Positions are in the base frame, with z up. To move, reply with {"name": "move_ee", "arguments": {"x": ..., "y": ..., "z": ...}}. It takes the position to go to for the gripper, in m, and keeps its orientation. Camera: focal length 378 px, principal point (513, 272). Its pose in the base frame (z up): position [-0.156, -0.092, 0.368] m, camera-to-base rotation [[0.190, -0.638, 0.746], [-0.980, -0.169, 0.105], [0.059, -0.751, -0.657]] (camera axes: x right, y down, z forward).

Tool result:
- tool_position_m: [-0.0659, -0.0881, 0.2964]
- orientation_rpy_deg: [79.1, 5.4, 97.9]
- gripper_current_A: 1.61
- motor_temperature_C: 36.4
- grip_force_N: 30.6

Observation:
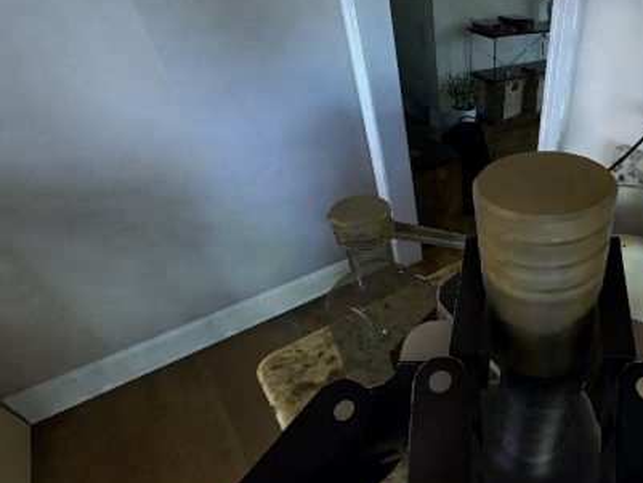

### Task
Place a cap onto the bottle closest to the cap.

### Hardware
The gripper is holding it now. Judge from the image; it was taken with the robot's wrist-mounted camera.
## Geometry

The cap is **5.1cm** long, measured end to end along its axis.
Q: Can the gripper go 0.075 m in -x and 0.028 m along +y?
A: {"name": "move_ee", "arguments": {"x": -0.1409, "y": -0.0601, "z": 0.2964}}
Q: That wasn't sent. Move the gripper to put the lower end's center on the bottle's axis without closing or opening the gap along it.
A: {"name": "move_ee", "arguments": {"x": -0.0631, "y": -0.0906, "z": 0.2964}}
